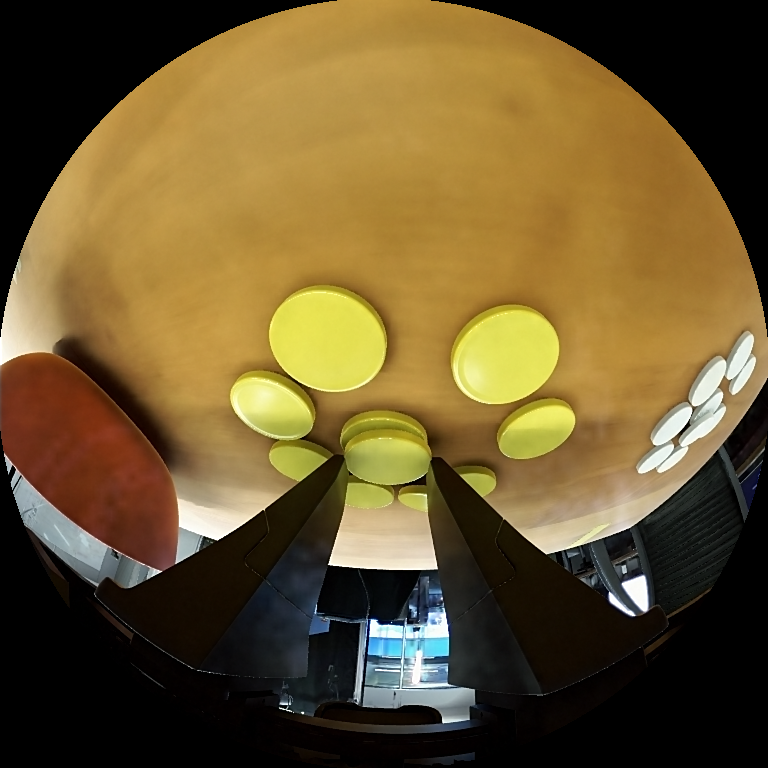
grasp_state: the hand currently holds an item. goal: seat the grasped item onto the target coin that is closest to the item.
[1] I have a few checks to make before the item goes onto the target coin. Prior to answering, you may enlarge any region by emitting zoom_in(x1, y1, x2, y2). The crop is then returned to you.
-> zoom_in(300, 350, 480, 530)
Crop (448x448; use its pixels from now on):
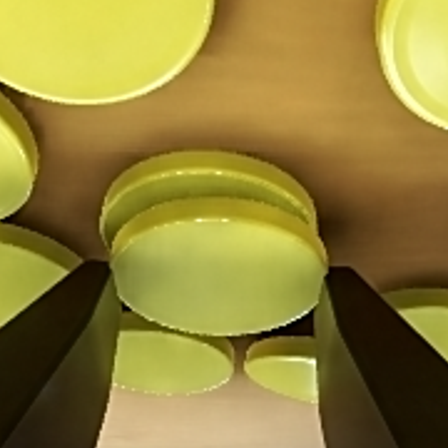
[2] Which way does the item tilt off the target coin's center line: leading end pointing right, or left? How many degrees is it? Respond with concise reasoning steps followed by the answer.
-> Leading end at (218, 262)
10 mm back along its center line: (215, 328)
If it were straight, that would be at (214, 329)
The difference has a component of 1.3 px right
At about 8.14 px/mm, that's 1.3 / 8.14 = 0.2 mm
Its back end leans asin(0.2 / 10) = 1° that way, so its leading end points left
=> Left, 1°
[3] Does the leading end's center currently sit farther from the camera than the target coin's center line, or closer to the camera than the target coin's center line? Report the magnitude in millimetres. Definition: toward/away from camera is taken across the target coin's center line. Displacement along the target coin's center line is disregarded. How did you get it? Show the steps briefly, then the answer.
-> Leading end at (218, 262), target coin at (207, 243)
Gap along the axis ≈ 1.1 mm
Pushed straight on, it lands at (219, 255)
Its miss has a component of 11.8 px farther from the camera
Scale that way ≈ 4.26 px/mm
Offset = 11.8 / 4.26 = 2.8 mm
=> Farther, 2.8 mm
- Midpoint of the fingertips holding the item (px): (225, 282)
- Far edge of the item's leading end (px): (214, 314)
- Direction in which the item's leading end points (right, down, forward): [0.05, -0.65, 0.76]
